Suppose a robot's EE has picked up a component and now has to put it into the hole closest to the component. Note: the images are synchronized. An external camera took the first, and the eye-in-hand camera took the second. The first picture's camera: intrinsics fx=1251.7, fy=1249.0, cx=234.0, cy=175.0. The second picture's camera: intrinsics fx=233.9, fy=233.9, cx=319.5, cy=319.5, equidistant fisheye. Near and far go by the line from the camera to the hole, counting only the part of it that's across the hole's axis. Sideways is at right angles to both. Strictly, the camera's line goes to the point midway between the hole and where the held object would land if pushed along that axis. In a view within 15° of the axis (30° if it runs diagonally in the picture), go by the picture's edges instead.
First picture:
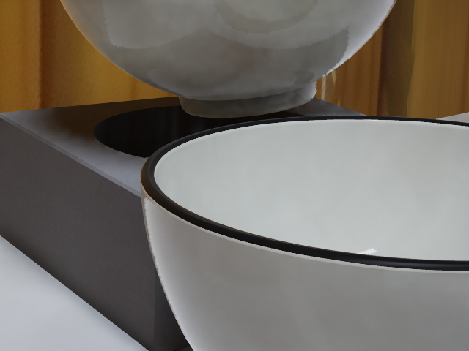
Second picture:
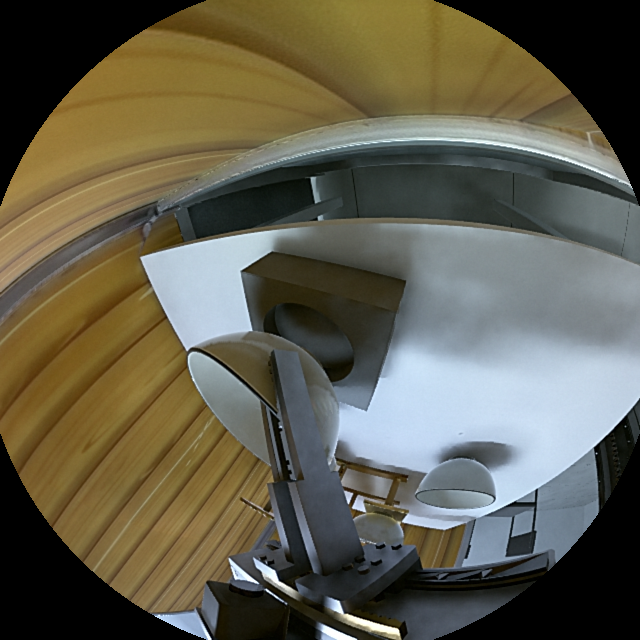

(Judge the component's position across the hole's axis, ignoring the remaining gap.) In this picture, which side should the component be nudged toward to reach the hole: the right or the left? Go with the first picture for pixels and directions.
It should be nudged toward the left.
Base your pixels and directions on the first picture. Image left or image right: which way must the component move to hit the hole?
Image left
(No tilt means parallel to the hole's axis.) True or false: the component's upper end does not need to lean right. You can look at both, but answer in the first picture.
false
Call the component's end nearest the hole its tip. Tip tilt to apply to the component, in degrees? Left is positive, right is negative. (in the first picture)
+8°
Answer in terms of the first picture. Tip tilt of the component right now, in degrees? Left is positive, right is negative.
-8°
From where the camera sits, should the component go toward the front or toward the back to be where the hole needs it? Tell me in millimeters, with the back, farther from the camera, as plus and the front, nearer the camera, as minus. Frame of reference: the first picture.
+5.9 mm
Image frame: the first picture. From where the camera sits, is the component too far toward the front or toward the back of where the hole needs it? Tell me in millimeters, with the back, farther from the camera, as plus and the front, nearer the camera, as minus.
-5.9 mm
